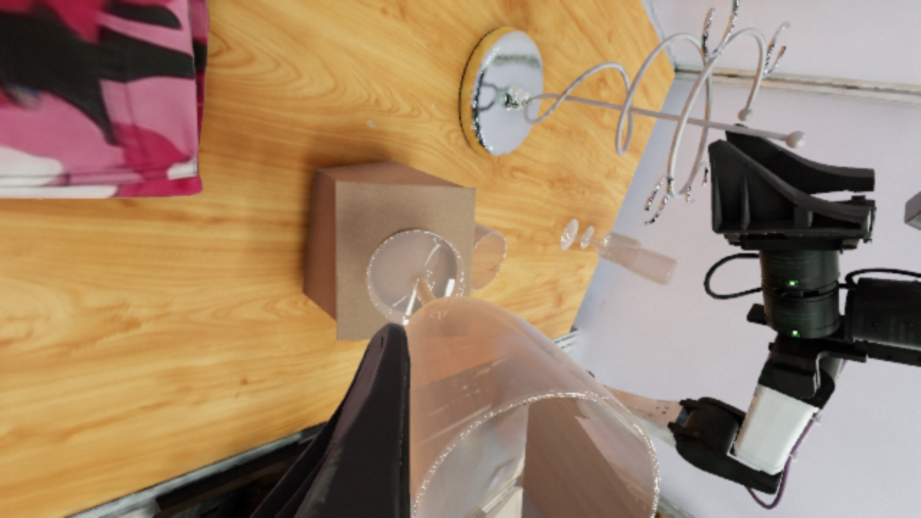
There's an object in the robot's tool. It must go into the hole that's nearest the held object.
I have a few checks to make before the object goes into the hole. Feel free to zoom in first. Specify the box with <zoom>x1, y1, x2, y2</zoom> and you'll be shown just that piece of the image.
<zoom>160, 88, 590, 518</zoom>
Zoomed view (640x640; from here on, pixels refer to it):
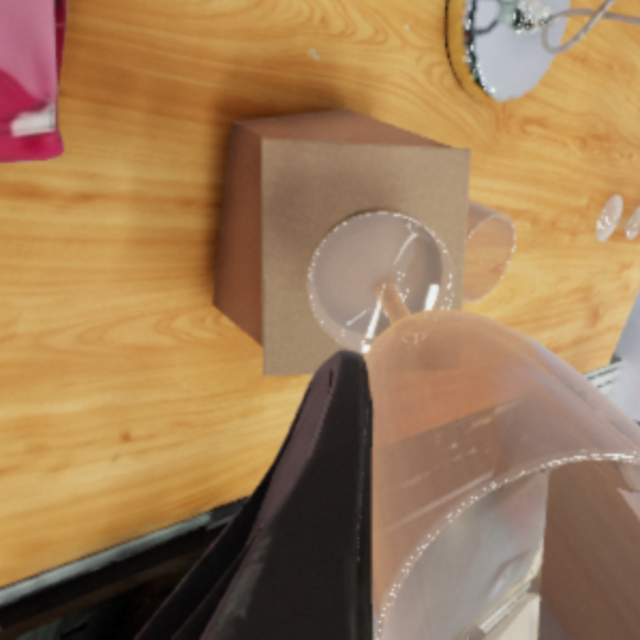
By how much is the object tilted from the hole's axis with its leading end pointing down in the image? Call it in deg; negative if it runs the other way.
1
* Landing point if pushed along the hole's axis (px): x=374, y=266
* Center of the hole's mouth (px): x=378, y=273
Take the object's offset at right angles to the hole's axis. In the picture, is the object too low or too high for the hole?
It's too high in the picture.
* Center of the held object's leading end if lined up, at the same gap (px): x=387, y=291
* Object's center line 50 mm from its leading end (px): x=397, y=311
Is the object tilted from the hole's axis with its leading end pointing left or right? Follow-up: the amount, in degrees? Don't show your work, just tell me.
0°
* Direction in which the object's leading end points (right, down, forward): [-0.22, -0.17, 0.96]
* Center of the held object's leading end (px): x=382, y=283
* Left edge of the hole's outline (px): x=311, y=276
